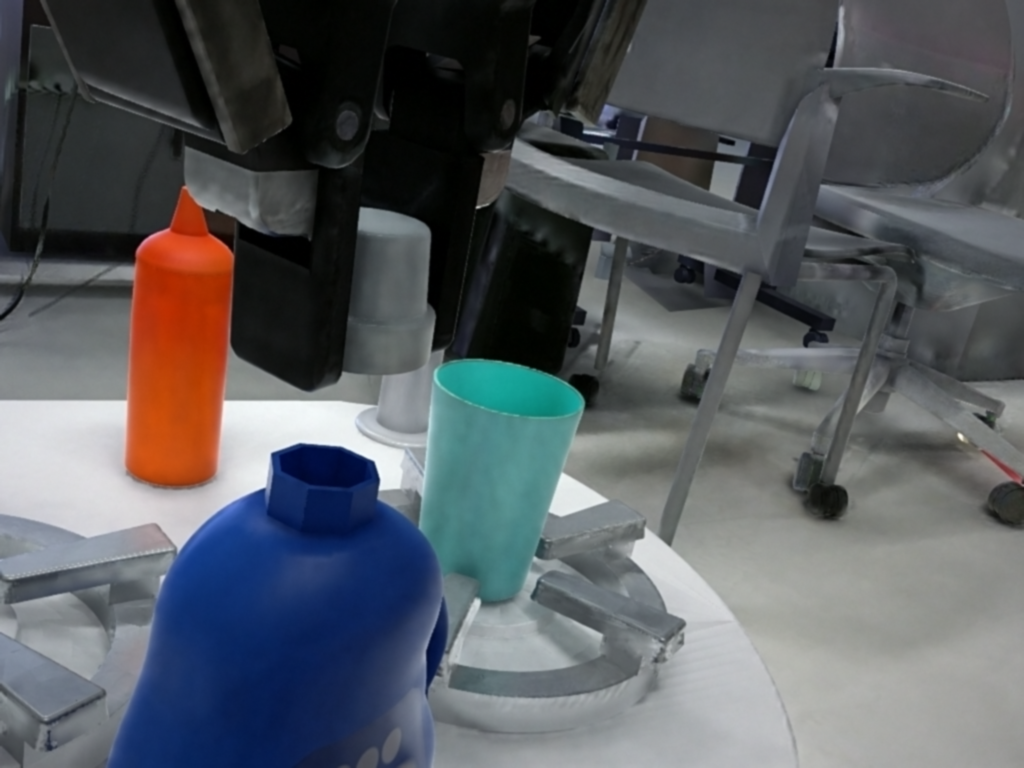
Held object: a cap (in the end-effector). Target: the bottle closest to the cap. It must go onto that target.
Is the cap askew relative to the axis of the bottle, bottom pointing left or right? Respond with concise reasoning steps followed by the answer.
Bottom at (359, 350)
20 mm back along its center line: (373, 240)
If it were straight, that would be at (376, 241)
The difference has a component of 3.8 px left
At about 5.92 px/mm, that's 3.8 / 5.92 = 0.6 mm
Its tail end leans asin(0.6 / 20) = 2° that way, so its bottom points right
Final answer: right
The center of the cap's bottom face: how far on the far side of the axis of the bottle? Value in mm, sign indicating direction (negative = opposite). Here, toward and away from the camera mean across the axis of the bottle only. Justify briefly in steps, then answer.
Bottom at (359, 350), bottle at (325, 466)
Gap along the axis ≈ 19.1 mm
Pushed straight on, it lands at (343, 448)
Its miss has a component of 20.3 px to the far side
Scale that way ≈ 2.34 px/mm
Offset = 20.3 / 2.34 = 8.7 mm
Final answer: +8.7
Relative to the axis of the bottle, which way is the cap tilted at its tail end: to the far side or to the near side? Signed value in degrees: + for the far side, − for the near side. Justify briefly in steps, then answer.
Bottom at (359, 350)
20 mm back along its center line: (373, 240)
If it were straight, that would be at (376, 241)
The difference has a component of 0.1 px to the near side
At about 1.34 px/mm, that's 0.1 / 1.34 = 0.1 mm
Its tail end leans asin(0.1 / 20) = 0° that way
Final answer: 0
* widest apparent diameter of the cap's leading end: 143 px
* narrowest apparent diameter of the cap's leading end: 46 px
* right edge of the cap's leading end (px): (429, 359)
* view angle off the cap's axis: 71°
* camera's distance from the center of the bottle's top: 19.4 cm
